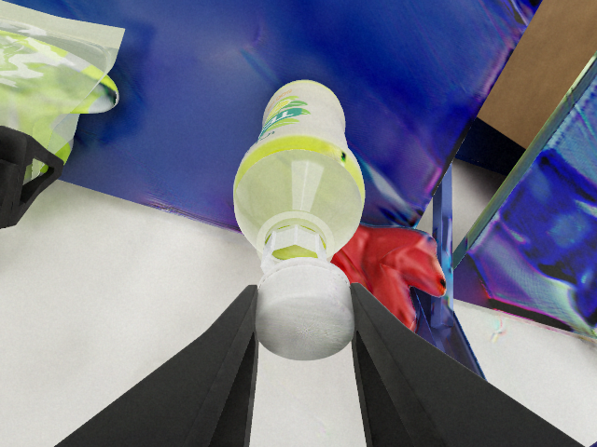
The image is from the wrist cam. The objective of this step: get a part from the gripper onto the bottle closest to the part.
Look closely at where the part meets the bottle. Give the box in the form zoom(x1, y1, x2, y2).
zoom(220, 190, 380, 350)
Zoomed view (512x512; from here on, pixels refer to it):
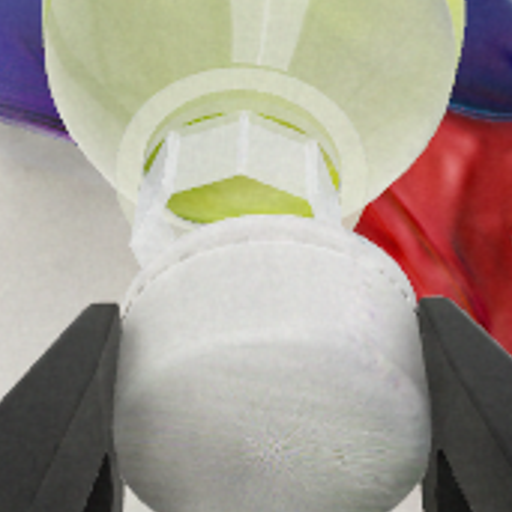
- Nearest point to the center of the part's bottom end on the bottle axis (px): [234, 342]
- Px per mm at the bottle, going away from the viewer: 6.8
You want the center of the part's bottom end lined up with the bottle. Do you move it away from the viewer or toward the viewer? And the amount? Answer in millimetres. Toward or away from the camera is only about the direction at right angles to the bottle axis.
2 mm away
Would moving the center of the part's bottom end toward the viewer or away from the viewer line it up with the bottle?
Away
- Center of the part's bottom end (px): [270, 329]
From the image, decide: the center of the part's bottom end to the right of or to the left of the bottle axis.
Right
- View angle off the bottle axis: 38 degrees
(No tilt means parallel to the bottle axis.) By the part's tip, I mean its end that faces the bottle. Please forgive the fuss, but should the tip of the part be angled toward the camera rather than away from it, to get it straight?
No
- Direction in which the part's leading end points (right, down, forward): [0.01, -0.56, 0.83]
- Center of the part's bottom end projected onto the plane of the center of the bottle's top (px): [270, 238]
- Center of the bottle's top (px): [238, 251]
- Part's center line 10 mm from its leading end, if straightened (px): [270, 399]
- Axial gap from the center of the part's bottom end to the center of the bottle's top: 15 mm
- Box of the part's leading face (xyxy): [122, 214, 419, 429]
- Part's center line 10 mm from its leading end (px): [271, 403]
